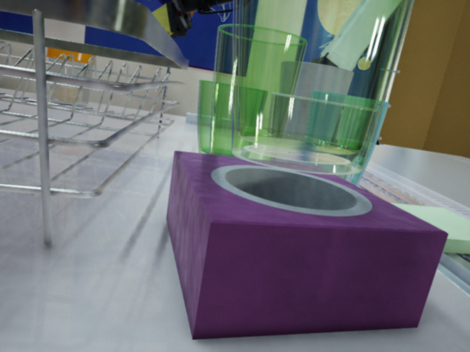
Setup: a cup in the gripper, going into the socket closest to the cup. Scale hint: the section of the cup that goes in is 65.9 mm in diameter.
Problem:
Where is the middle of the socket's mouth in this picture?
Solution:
[289, 185]
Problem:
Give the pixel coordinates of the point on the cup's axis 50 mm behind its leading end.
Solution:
[312, 50]
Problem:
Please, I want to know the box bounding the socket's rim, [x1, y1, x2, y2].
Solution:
[224, 168, 357, 209]
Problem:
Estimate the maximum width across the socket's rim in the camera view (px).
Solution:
135 px
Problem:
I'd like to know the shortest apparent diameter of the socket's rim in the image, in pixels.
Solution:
32 px
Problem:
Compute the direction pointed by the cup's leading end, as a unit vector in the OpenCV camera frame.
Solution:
[-0.12, 0.97, 0.20]
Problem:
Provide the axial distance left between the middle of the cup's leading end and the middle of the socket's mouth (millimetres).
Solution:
14.8 mm
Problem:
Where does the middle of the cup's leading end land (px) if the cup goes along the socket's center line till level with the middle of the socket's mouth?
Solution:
[288, 191]
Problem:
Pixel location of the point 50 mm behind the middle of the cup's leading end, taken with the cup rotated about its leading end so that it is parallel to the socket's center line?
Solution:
[317, 50]
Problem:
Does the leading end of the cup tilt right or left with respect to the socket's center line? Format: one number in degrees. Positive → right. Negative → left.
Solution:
2.8
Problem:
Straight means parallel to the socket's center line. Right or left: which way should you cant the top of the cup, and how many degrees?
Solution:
Right, 2.8 degrees
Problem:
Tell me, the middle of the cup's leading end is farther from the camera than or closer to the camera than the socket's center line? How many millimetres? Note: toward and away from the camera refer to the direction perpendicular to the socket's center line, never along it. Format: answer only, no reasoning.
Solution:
closer, 10.6 mm
